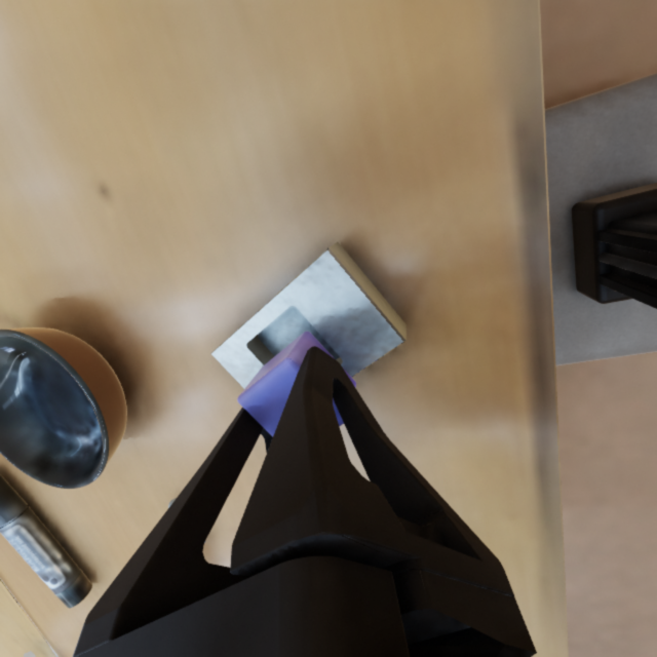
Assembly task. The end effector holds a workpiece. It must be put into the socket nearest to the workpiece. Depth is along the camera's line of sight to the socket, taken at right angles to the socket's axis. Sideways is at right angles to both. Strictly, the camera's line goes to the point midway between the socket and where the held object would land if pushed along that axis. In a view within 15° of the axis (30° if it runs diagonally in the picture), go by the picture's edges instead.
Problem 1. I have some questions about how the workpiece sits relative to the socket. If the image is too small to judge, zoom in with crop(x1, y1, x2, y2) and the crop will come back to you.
crop(230, 250, 470, 490)
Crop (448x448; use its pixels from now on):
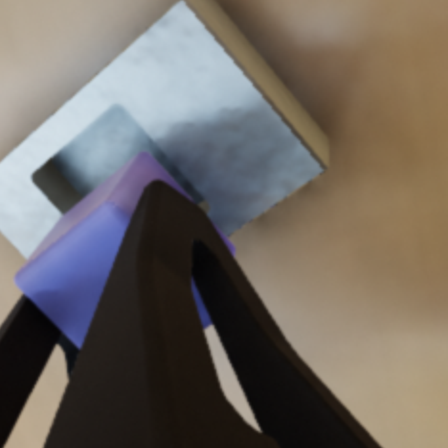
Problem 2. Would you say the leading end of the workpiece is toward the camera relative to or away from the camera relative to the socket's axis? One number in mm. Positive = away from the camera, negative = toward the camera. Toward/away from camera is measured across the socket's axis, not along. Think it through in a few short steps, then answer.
Leading end at (146, 232), socket at (118, 193)
Gap along the axis ≈ 3.7 mm
Pushed straight in, it lands at (151, 225)
Its miss has a component of 10.0 px away from the camera
Scale that way ≈ 3.83 px/mm
Offset = 10.0 / 3.83 = 2.6 mm
=> 2.6
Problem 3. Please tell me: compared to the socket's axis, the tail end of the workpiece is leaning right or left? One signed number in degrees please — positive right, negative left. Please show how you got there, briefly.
Leading end at (146, 232)
10 mm back along its center line: (135, 256)
If it were straight, that would be at (134, 255)
The difference has a component of 0.8 px right
At about 4.82 px/mm, that's 0.8 / 4.82 = 0.2 mm
Its tail end leans asin(0.2 / 10) = 1° that way, so its leading end points left
=> 1
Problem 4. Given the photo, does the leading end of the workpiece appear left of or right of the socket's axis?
right
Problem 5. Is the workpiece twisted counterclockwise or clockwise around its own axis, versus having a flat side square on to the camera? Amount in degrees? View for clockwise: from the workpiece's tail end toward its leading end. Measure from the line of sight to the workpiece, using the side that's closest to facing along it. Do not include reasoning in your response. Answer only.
clockwise, 23°
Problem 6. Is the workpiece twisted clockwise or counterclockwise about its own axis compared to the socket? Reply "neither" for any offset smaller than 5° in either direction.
neither
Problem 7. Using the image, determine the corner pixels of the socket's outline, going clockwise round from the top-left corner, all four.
(27, 177), (117, 99), (213, 209), (119, 276)
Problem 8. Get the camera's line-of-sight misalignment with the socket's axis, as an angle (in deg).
31°
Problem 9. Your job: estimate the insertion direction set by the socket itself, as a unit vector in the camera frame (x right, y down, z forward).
[0.20, -0.35, 0.91]
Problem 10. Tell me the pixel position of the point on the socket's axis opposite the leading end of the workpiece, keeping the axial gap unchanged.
(113, 199)
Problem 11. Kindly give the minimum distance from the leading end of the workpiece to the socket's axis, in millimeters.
10.5 mm
